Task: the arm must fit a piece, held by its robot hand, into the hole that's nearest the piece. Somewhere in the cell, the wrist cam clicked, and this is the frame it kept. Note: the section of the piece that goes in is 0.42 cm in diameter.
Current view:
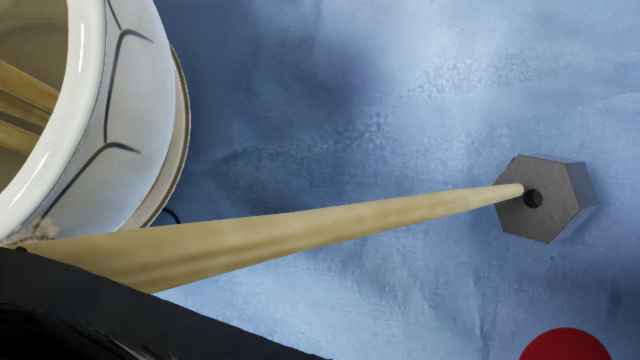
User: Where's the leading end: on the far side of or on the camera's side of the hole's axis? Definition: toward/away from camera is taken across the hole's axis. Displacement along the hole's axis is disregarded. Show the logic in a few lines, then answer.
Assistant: Leading end at x=518, y=189, hole at x=532, y=198
Gap along the axis ≈ 21.4 mm
Pushed straight in, it lands at x=540, y=186
Its miss has a component of 10.2 px towards the camera
Scale that way ≈ 3.02 px/mm
Offset = 10.2 / 3.02 = 3.4 mm
Final answer: camera's side
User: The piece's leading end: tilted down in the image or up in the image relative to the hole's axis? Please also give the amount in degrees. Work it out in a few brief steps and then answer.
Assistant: Leading end at x=518, y=189
50 mm back along its center line: x=457, y=201
If it were straight, that would be at x=450, y=200
The difference has a component of 1.9 px down in the image
At about 4.12 px/mm, that's 1.9 / 4.12 = 0.5 mm
Its tail end leans asin(0.5 / 50) = 1° that way, so its leading end points up in the image
Final answer: up, 1°
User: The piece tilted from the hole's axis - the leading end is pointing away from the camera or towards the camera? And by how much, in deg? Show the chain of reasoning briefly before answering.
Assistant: Leading end at x=518, y=189
50 mm back along its center line: x=457, y=201
If it were straight, that would be at x=450, y=200
The difference has a component of 6.2 px towards the camera
At about 3.82 px/mm, that's 6.2 / 3.82 = 1.6 mm
Its tail end leans asin(1.6 / 50) = 2° that way, so its leading end points away from the camera
Final answer: away, 2°
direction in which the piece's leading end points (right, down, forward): [0.54, -0.05, 0.84]
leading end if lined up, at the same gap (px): x=510, y=203
